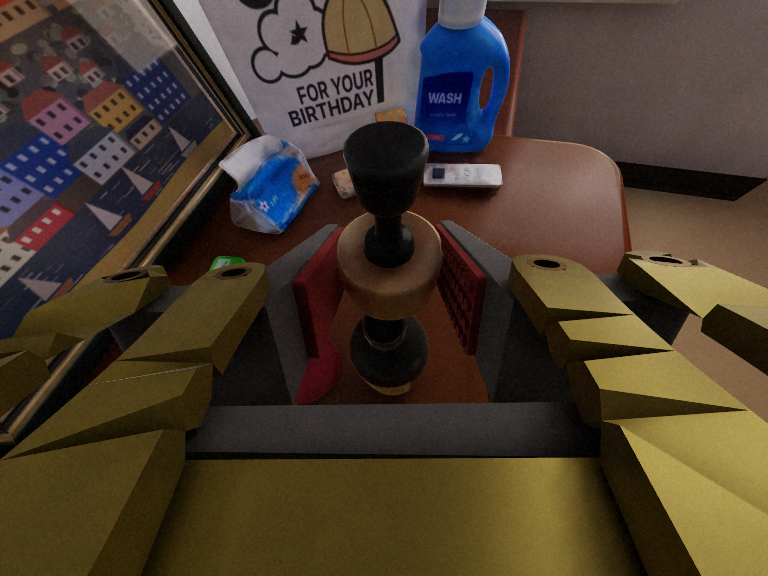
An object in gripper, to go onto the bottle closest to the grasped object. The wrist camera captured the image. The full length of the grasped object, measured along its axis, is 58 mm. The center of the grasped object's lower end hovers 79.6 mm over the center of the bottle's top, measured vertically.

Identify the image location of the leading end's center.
(390, 279)
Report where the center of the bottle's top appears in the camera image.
(383, 323)
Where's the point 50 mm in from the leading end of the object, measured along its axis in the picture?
(386, 174)
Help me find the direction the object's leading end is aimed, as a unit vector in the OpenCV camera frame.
[0.04, 0.48, 0.87]
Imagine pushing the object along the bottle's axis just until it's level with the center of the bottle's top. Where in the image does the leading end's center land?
(395, 333)
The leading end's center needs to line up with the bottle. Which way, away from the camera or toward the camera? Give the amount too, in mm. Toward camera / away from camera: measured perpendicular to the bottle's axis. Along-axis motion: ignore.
away, 9.0 mm
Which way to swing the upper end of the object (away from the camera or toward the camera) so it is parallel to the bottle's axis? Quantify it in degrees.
toward, 2°
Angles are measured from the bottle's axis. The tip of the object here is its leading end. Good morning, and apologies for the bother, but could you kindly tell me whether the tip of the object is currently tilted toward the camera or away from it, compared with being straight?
Toward
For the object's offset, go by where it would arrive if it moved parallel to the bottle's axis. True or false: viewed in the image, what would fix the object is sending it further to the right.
False
